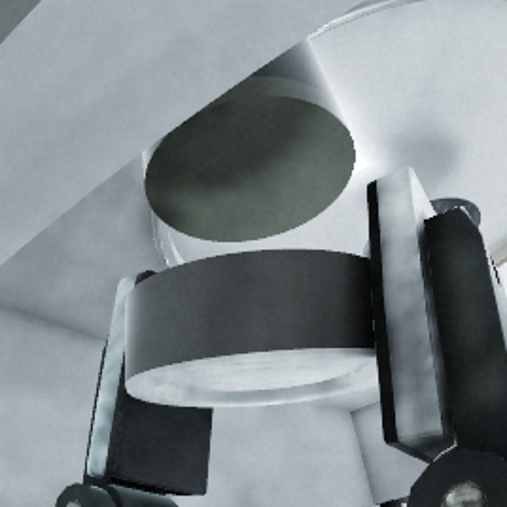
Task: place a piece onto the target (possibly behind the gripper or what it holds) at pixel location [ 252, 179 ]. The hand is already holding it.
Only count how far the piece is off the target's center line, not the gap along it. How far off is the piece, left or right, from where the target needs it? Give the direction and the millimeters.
3.2 mm left
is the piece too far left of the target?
yes
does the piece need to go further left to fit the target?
no
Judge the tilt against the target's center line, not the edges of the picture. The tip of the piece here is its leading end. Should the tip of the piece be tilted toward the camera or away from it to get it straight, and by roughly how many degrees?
Away from the camera, 9.1°
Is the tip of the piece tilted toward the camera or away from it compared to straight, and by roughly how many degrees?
Toward the camera, 9.1°
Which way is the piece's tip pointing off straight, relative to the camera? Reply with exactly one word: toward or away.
toward
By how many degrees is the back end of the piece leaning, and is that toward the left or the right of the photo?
7.1°, toward the left.
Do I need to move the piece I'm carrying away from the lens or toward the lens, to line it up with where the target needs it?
I need to move it away from the lens.
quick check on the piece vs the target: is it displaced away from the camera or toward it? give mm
toward the camera, 4.4 mm
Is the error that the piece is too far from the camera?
No
